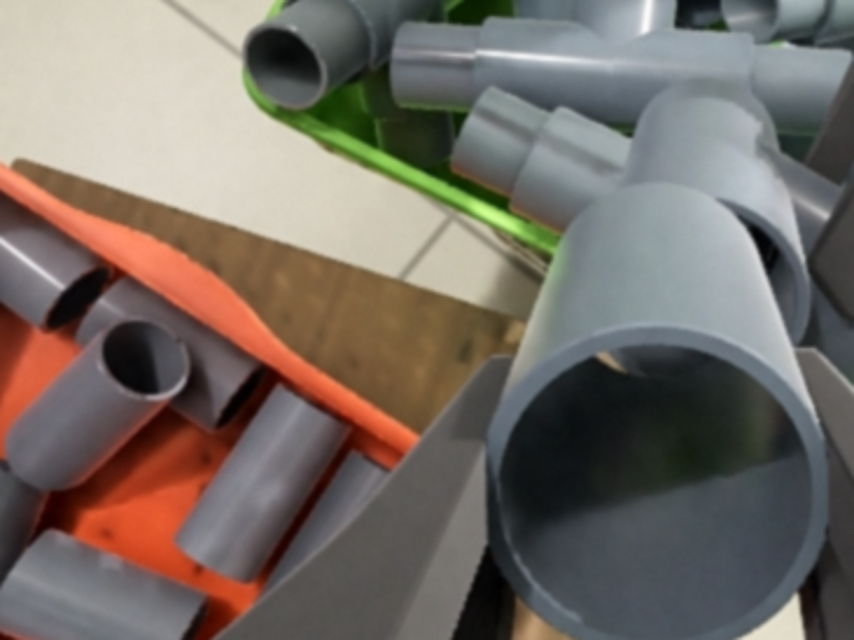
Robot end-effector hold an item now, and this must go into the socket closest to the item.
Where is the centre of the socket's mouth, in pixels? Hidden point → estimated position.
(698,299)
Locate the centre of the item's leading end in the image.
(656,287)
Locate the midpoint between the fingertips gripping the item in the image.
(653,396)
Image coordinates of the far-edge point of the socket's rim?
(690,387)
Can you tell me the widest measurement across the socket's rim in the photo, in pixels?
193
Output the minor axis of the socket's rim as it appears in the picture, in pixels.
177
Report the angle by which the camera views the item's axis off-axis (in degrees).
18
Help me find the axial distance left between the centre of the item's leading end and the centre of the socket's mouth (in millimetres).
25
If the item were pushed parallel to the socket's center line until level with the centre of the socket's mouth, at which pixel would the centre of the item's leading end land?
(665,225)
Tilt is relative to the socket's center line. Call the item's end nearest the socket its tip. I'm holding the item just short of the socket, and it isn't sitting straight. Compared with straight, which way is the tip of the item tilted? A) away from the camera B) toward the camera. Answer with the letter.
A
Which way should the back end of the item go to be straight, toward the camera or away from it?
Away from the camera, by 6°.
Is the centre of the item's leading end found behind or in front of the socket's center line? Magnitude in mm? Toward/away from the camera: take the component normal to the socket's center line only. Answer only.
13 mm in front
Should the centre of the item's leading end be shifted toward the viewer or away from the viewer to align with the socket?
Away
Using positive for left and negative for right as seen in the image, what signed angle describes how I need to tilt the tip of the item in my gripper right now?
-3°
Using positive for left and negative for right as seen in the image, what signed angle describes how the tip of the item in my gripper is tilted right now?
3°
